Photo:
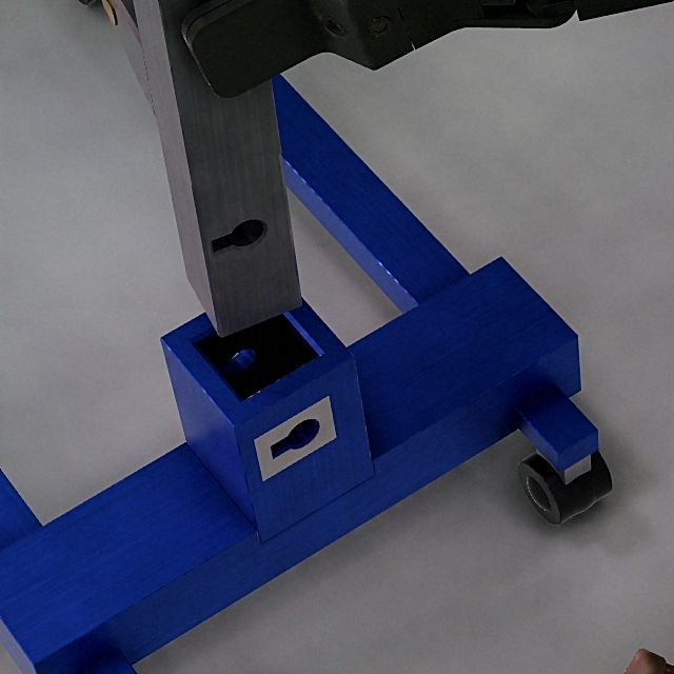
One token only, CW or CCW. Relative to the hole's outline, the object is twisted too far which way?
CW

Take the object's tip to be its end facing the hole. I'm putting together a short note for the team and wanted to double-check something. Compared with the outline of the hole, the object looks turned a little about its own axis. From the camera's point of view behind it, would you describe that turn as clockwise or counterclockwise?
Clockwise

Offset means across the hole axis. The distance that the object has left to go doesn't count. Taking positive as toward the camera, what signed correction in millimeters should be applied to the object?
+5 mm

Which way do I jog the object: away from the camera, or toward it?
toward

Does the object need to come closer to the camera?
Yes.
